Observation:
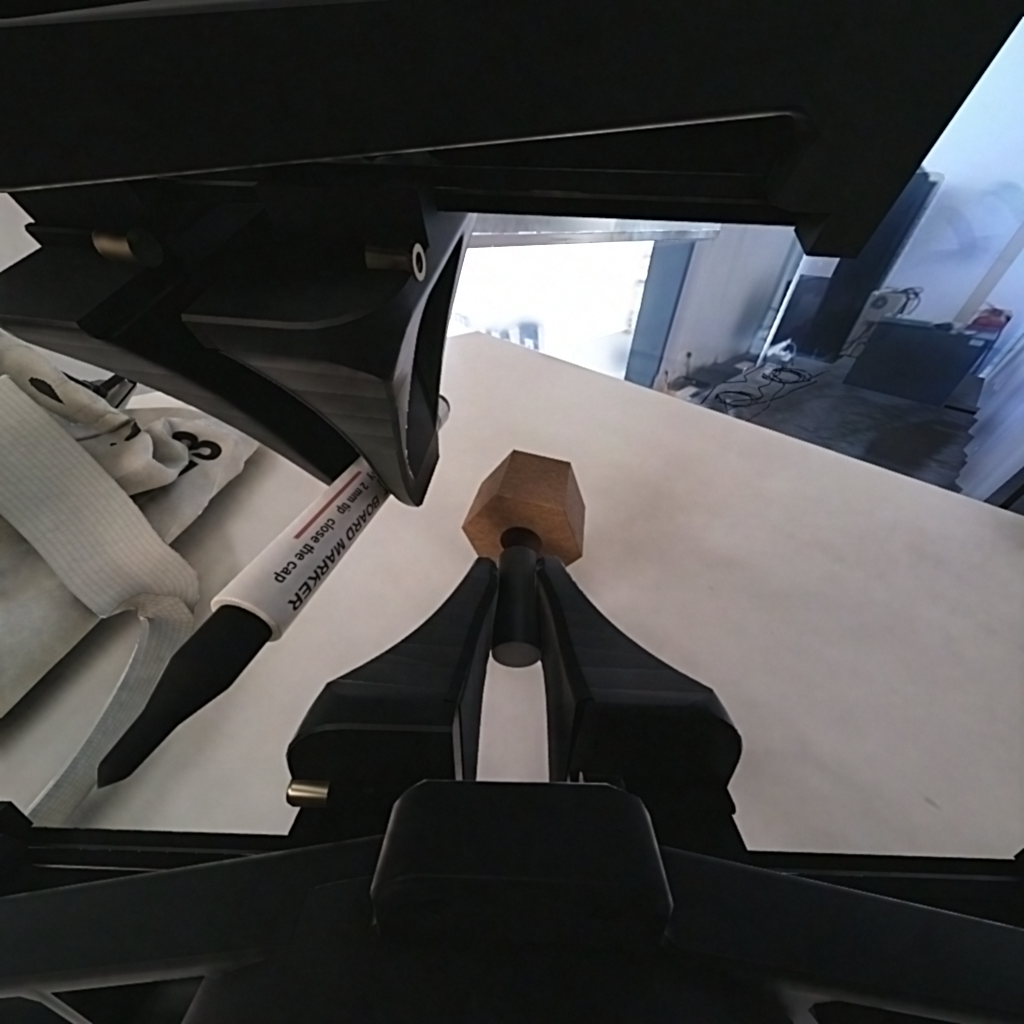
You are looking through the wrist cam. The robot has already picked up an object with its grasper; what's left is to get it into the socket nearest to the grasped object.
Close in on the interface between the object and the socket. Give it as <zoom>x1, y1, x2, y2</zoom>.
<zoom>360, 510, 610, 760</zoom>
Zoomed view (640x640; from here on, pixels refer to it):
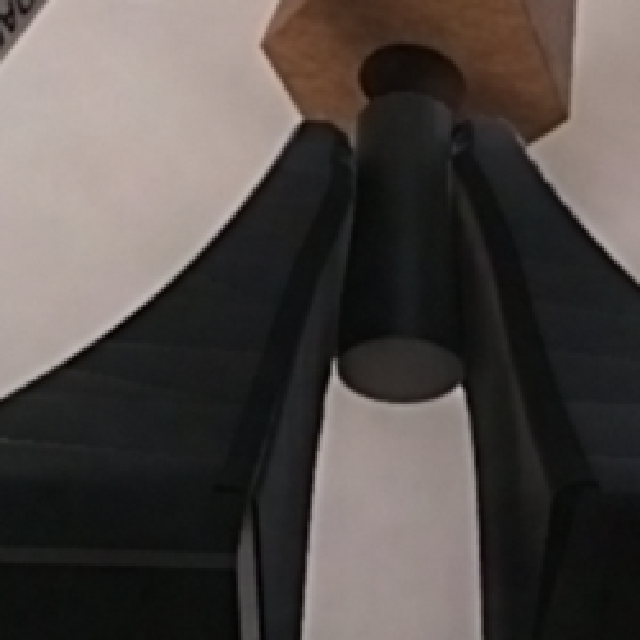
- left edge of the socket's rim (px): (359, 71)
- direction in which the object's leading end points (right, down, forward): [0.03, -0.64, 0.77]
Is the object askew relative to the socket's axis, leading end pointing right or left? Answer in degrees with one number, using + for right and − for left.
-9
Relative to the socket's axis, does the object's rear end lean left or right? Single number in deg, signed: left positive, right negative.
-9
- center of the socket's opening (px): (412, 84)
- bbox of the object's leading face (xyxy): [352, 91, 458, 164]
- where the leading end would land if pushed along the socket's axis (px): (422, 59)
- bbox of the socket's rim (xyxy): [358, 43, 466, 123]
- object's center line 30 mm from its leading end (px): (401, 327)
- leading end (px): (405, 129)
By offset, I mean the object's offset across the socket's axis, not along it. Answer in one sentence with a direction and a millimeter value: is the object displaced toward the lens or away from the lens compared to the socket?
It is displaced 6 mm toward the lens.
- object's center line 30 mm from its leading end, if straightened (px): (358, 321)
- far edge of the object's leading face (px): (397, 163)
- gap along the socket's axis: 14 mm
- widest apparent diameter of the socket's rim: 110 px
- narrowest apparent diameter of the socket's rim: 78 px
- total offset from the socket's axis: 6 mm
